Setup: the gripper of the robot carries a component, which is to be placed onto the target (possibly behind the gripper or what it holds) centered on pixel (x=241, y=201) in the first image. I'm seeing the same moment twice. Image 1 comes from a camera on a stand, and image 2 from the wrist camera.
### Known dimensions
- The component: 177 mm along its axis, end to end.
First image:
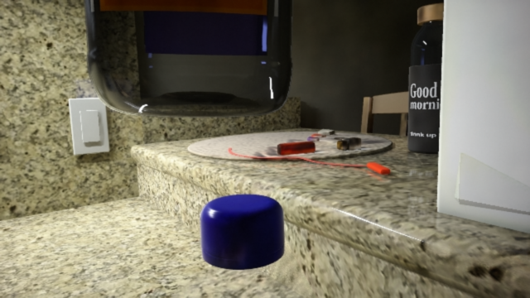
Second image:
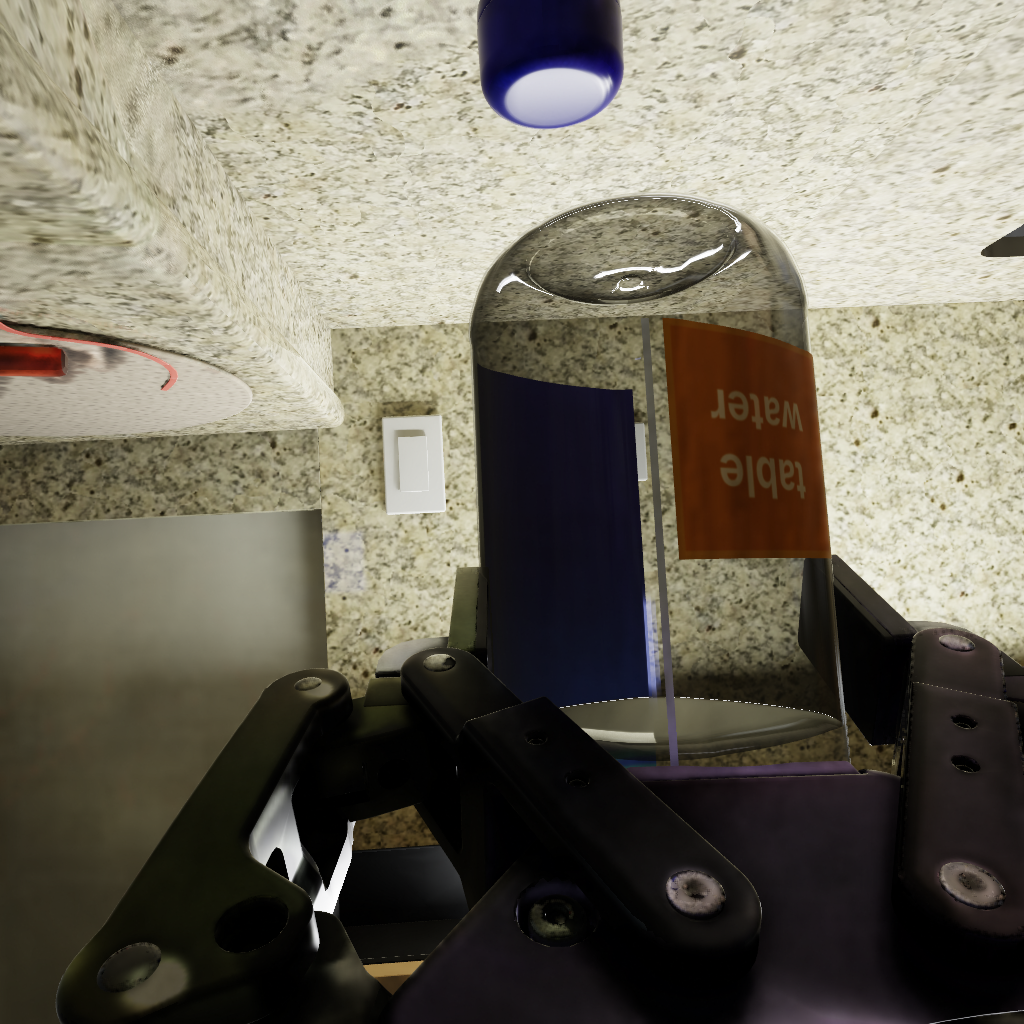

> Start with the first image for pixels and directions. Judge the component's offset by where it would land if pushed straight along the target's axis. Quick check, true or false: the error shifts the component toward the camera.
True
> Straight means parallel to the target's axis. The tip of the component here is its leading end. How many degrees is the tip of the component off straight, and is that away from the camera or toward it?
3°, away from the camera
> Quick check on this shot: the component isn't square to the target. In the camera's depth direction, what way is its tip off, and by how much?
Away from the camera, 3°
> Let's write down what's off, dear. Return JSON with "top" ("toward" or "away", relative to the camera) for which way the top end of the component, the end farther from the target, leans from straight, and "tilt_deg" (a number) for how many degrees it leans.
{"top": "toward", "tilt_deg": 3}
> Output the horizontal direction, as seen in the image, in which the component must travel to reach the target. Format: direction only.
right
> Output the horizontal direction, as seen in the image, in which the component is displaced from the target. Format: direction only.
left
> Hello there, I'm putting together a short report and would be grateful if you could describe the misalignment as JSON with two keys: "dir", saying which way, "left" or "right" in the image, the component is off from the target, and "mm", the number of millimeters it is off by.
{"dir": "left", "mm": 13.4}
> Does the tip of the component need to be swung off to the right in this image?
Yes.
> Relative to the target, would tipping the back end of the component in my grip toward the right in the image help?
No
